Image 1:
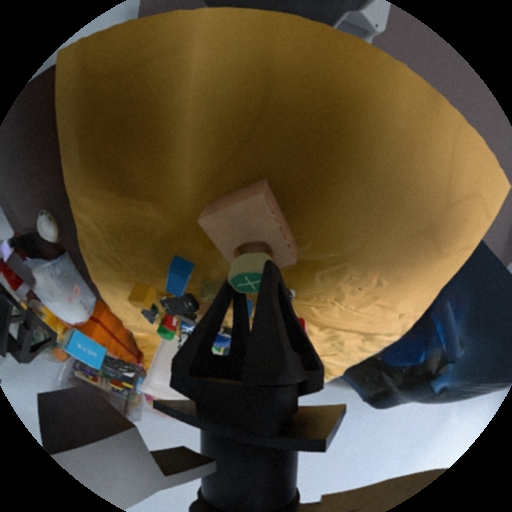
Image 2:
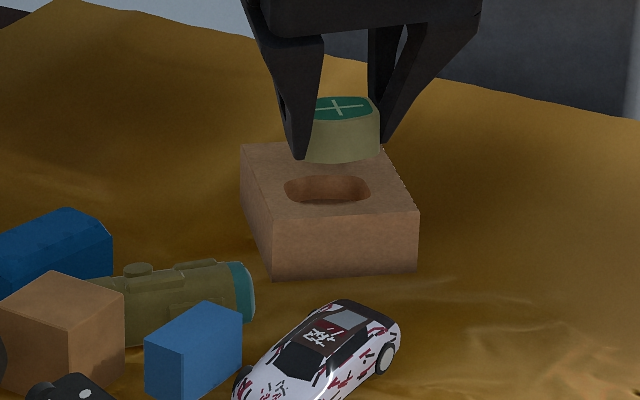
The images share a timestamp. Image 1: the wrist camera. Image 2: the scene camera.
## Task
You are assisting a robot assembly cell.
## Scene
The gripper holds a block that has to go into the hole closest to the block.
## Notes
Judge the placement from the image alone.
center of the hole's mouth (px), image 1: (253, 254)
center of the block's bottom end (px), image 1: (253, 265)
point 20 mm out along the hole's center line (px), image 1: (249, 273)
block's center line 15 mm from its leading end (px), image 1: (250, 281)
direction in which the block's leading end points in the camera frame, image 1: [0.14, -0.69, 0.71]
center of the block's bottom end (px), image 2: (336, 149)
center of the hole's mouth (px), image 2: (326, 189)
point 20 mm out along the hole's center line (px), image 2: (328, 139)
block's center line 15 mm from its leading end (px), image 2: (335, 110)
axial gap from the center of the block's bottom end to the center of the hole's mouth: 15.1 mm
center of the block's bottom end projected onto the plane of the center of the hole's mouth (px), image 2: (334, 186)
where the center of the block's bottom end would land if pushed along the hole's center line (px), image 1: (255, 251)
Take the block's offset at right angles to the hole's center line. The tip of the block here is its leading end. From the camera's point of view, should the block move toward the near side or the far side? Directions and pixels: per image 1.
Toward the far side.
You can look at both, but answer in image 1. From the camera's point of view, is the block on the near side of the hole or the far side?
The near side.
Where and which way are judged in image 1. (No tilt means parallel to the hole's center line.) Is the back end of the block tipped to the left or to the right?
left
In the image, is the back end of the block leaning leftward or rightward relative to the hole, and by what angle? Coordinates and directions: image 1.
Leftward, 2°
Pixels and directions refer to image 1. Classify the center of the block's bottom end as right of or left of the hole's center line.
right
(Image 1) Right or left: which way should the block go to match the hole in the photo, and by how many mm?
Left, 1.7 mm
